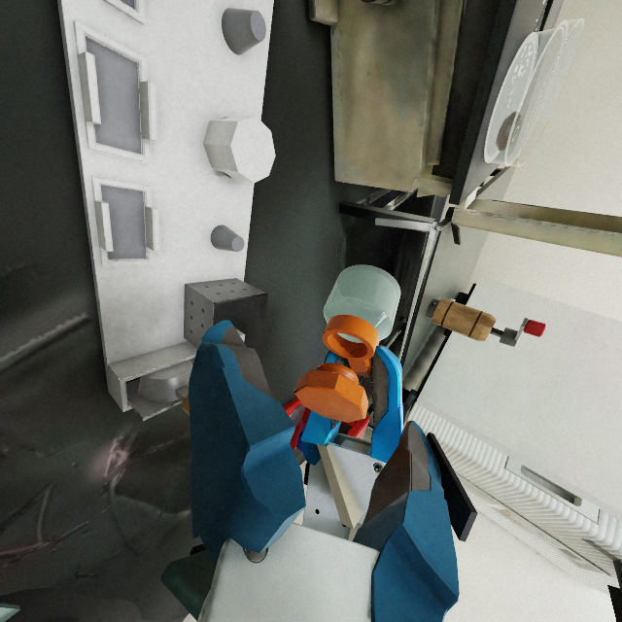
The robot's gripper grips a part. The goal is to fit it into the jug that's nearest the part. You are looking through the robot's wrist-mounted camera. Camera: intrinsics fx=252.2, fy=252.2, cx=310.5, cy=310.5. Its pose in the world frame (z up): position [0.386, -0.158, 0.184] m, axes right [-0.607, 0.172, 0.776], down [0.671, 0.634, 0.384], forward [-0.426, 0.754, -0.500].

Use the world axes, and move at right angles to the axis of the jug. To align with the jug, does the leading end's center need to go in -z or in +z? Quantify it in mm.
-z, 0.9 mm
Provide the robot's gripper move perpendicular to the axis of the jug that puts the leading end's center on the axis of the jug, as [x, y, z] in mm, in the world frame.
[0.2, 1.8, -0.9]
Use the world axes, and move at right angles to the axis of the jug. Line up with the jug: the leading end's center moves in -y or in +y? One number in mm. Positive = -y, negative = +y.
-1.8
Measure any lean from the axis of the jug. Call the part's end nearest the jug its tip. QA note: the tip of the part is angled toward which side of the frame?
Left
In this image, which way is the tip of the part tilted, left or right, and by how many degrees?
Left, 2.9 degrees
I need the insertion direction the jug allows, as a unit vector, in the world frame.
[-0.96, 0.00, -0.27]
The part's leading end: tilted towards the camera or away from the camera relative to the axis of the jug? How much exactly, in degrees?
Away, 5.0 degrees
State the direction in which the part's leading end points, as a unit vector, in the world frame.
[-0.94, 0.07, -0.34]
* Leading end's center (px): (337, 374)
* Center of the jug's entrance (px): (347, 345)
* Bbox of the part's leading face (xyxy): [317, 361, 358, 385]
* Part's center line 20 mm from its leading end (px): (329, 401)
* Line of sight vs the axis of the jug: 60.9 degrees
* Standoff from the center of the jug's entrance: 24.3 mm
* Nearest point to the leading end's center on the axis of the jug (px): (336, 374)
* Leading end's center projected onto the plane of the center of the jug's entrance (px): (348, 344)
